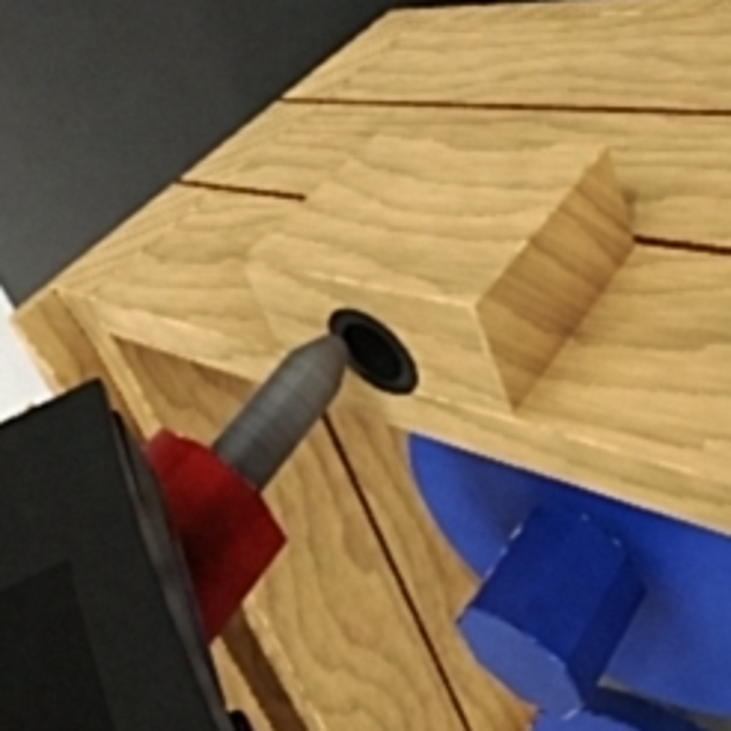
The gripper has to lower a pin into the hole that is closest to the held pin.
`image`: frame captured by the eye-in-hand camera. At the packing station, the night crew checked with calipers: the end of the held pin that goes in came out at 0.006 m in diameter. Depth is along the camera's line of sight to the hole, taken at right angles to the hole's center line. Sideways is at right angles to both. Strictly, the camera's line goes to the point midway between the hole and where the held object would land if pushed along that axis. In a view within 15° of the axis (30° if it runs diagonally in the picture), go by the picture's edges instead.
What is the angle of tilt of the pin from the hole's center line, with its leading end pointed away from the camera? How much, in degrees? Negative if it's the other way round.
-2
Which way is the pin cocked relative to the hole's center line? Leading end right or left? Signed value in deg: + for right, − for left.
-3
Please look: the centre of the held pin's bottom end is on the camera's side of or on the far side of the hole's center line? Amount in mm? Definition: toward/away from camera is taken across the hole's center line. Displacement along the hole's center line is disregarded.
Camera's side, 2 mm
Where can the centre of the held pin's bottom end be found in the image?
(337, 343)
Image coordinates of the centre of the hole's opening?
(371, 352)
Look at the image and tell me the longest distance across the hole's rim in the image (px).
74 px
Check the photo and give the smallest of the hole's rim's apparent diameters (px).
36 px
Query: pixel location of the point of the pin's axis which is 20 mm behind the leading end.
(203, 508)
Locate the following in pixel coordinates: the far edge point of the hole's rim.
(359, 365)
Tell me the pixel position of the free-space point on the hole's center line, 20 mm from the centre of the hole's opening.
(238, 501)
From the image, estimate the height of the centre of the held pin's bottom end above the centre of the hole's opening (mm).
3 mm
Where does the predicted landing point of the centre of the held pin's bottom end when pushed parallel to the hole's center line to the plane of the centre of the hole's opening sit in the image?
(357, 322)
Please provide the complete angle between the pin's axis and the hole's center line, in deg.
4°
